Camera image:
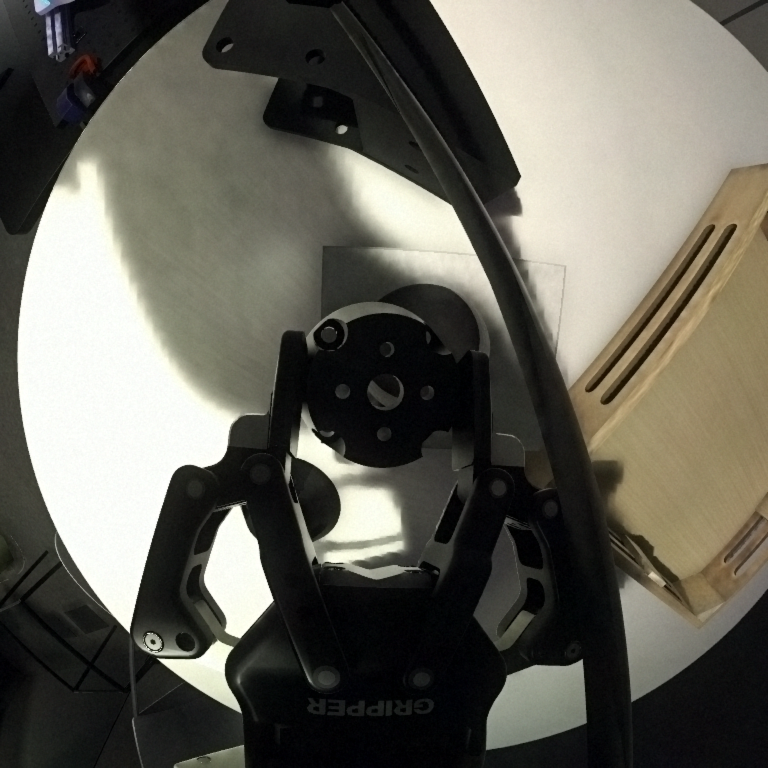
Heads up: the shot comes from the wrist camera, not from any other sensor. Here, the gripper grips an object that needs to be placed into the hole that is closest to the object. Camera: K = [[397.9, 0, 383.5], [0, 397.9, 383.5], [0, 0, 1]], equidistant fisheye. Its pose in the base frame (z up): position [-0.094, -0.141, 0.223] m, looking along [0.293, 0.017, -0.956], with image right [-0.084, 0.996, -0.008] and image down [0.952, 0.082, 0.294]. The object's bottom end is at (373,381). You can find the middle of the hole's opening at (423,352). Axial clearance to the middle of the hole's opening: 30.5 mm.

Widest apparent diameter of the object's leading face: 157 px
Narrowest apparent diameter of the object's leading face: 154 px
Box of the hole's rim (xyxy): [355, 284, 489, 416]
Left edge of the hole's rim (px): (355,352)
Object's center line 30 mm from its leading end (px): (382,389)
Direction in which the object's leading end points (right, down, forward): [-0.13, -0.09, 0.99]
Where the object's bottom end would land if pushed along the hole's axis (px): (375,362)
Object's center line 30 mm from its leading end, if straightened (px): (370,408)
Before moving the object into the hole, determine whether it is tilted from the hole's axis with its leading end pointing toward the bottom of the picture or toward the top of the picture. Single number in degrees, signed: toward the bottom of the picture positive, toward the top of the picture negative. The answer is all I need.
12
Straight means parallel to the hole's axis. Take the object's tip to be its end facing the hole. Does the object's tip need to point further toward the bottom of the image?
No
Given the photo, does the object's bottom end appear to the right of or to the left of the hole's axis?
Left
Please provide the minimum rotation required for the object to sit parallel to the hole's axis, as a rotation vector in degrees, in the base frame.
[7, 12, 0]
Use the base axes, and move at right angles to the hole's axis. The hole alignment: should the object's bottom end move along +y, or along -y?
+y
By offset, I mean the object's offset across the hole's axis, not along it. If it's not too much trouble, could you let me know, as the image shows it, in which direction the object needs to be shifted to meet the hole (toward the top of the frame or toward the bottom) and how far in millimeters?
Toward the top of the frame, 5 mm
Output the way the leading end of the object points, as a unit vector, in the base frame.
[0.21, -0.12, -0.97]
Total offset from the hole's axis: 23 mm
